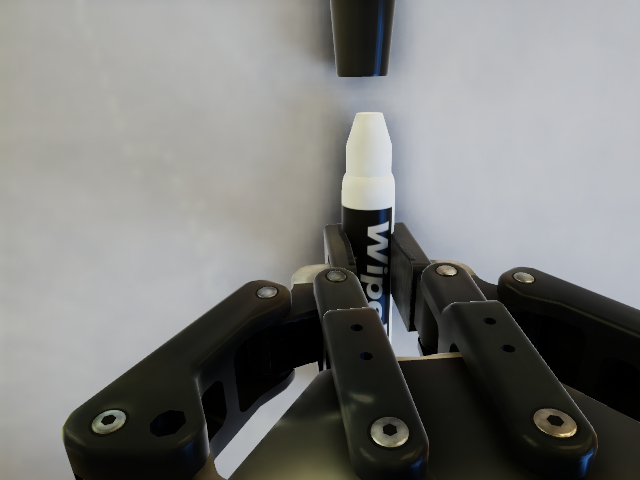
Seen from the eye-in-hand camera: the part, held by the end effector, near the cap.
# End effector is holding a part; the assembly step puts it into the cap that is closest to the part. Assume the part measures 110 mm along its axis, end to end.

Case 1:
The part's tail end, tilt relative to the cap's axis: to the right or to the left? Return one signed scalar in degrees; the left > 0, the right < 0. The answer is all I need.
0

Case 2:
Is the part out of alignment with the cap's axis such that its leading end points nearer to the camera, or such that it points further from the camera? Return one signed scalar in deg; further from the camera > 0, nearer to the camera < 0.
2

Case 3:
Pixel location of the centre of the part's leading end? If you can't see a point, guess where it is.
(369, 113)

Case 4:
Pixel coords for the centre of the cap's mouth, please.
(362, 74)

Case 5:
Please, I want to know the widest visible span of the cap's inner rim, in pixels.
49 px

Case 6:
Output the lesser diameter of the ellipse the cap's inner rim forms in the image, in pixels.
1 px

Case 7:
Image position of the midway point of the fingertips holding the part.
(363, 248)

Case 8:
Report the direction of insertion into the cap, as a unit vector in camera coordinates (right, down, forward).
[-0.02, -0.94, -0.35]

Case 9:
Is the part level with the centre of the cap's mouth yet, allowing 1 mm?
no

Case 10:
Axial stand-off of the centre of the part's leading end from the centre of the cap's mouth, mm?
11.2 mm

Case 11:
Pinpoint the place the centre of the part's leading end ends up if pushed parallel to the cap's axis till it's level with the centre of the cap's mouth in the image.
(369, 74)

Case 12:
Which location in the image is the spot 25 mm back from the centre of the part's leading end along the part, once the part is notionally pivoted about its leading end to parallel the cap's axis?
(368, 191)
